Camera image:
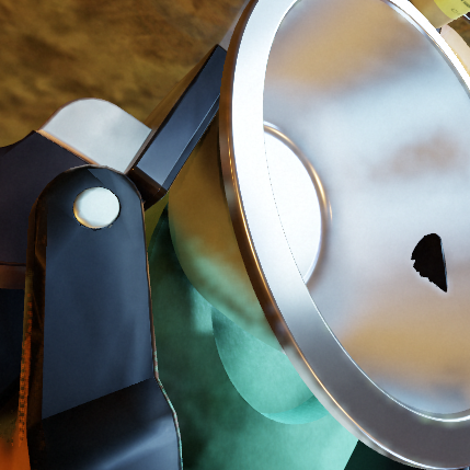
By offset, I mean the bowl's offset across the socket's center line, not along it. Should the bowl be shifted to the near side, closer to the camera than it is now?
No
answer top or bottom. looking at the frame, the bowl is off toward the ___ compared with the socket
top
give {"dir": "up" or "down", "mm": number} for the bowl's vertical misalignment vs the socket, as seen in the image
{"dir": "up", "mm": 24.7}
